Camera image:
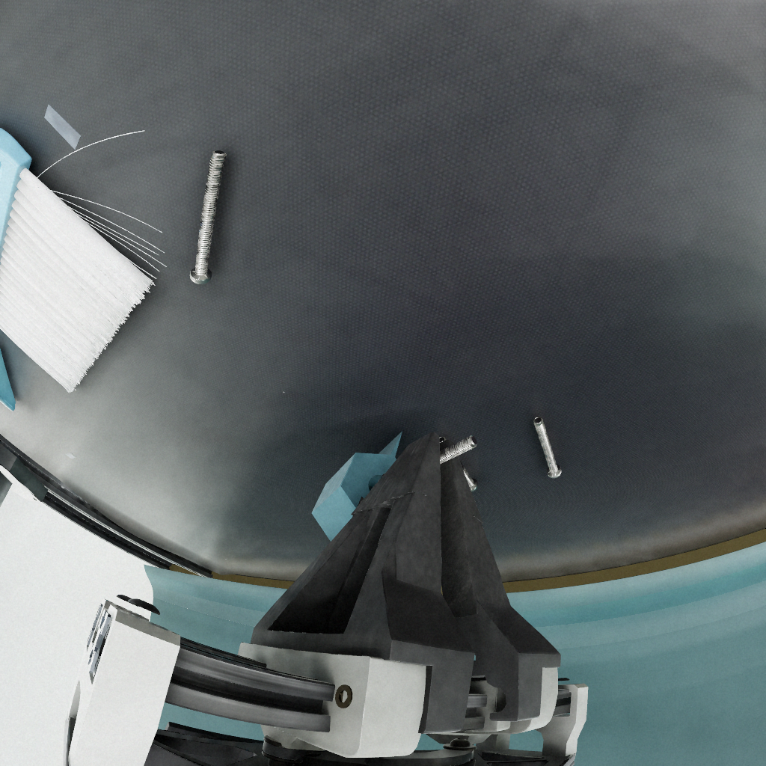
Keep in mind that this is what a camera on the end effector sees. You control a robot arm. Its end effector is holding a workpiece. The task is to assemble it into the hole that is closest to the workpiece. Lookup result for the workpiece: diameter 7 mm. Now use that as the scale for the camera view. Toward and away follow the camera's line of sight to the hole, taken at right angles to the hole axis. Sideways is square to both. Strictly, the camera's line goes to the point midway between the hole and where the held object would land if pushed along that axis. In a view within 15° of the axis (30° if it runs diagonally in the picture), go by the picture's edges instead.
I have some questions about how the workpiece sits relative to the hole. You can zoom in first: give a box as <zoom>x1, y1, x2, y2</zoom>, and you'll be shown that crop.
<zoom>340, 430, 440, 530</zoom>
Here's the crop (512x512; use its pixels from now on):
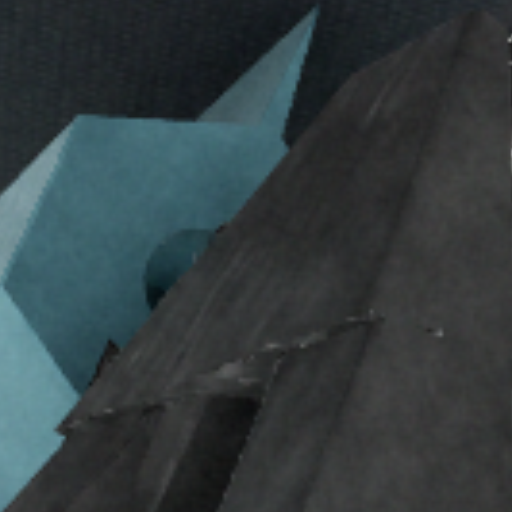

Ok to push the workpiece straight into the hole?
Not yet. Swing the workpiece's back end 10 degrees up in the image and 12 degrees towards the camera, pivoting on its leading end. Then slide it straight in.

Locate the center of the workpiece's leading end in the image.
(219, 277)

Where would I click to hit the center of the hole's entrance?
(206, 291)

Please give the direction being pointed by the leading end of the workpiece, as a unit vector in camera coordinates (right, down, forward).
[-0.66, 0.47, 0.59]

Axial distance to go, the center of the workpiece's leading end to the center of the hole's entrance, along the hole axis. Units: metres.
0.0027 m

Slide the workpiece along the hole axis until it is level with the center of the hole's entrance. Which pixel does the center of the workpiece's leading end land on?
(203, 289)

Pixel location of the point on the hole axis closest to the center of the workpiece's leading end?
(222, 278)
